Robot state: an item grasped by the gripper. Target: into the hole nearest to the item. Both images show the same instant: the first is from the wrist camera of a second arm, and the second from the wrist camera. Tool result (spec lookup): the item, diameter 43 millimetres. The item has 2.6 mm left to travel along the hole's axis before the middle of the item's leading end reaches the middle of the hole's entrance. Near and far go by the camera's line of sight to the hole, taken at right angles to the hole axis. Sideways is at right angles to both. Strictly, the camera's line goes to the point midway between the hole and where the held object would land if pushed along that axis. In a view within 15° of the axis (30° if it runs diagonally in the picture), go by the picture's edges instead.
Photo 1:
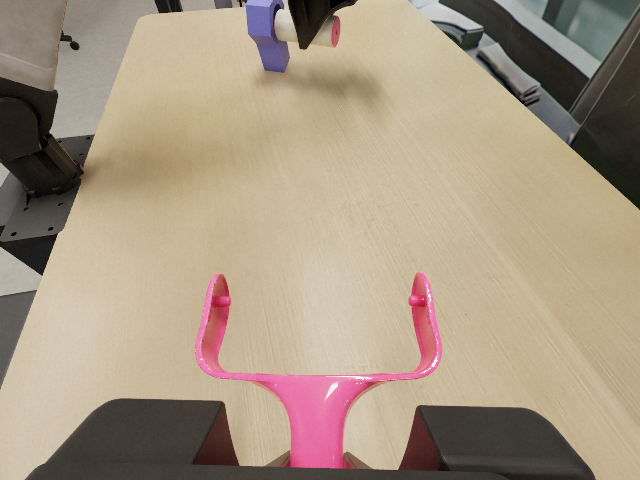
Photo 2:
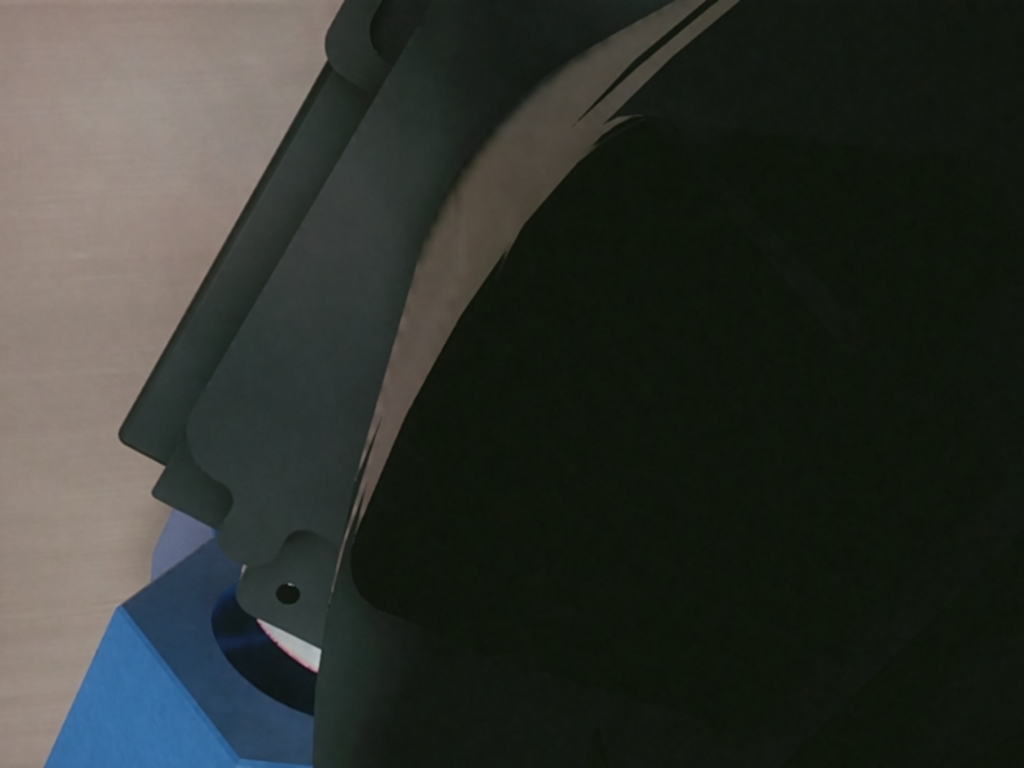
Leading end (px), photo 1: (279, 25)
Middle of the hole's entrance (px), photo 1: (277, 20)
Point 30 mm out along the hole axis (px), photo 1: (295, 21)
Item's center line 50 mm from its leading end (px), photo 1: (307, 28)
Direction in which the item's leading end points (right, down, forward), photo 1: [-0.93, -0.27, 0.23]
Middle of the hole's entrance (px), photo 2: (320, 642)
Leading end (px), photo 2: (334, 616)
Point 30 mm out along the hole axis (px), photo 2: (385, 516)
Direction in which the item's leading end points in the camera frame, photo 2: [-0.55, 0.82, 0.17]
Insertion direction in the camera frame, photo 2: [-0.46, 0.87, 0.17]
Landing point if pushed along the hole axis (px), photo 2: (328, 626)
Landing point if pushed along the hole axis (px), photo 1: (278, 24)

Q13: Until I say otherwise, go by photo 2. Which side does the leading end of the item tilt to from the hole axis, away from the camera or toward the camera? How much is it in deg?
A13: 0°

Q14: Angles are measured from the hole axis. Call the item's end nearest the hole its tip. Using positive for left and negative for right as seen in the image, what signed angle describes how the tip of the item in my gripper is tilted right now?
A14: 6°

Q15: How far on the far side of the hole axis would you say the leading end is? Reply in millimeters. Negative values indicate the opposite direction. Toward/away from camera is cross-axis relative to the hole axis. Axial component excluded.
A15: 7

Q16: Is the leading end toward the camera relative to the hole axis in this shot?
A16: No
